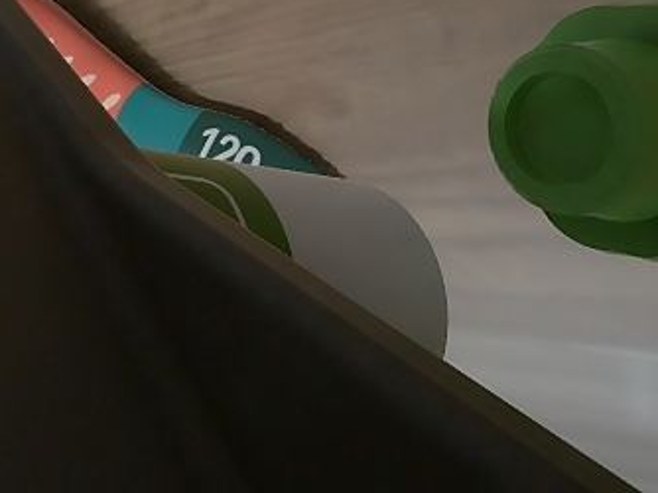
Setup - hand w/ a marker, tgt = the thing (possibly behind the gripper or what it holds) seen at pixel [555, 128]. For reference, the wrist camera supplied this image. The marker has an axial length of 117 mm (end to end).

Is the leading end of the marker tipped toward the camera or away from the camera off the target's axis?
away
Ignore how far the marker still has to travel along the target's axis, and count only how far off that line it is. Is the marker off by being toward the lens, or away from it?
Away from the lens, 14.4 mm.
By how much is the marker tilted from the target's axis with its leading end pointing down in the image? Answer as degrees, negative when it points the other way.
+6.6
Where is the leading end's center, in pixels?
(342, 306)
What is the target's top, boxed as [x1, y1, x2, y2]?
[480, 42, 642, 217]
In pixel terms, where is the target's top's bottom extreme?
(570, 217)
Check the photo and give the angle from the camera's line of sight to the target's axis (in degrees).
33.4°
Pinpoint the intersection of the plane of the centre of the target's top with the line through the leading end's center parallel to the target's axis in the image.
(393, 300)
